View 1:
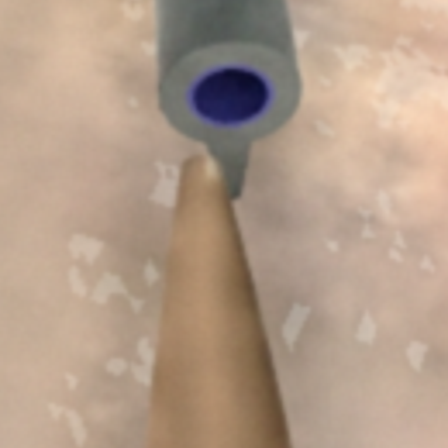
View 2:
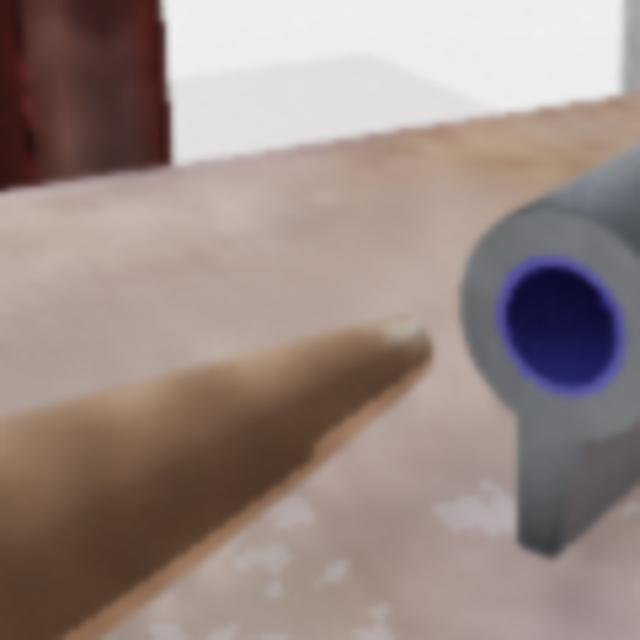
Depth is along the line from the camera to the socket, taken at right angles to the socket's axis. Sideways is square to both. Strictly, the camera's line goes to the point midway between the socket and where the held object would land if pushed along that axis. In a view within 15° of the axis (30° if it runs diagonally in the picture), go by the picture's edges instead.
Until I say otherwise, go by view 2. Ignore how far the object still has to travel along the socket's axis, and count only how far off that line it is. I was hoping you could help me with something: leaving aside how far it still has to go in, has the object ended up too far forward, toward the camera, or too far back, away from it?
back

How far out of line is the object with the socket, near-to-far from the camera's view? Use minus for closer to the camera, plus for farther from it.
+2.4 mm

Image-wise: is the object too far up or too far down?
Too far up

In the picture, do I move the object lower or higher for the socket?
Move it lower in the picture.

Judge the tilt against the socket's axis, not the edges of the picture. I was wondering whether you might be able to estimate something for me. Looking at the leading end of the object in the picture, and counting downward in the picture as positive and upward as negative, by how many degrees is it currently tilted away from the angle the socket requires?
+2°

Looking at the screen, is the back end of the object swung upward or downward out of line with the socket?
upward

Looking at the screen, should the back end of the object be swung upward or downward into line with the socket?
downward
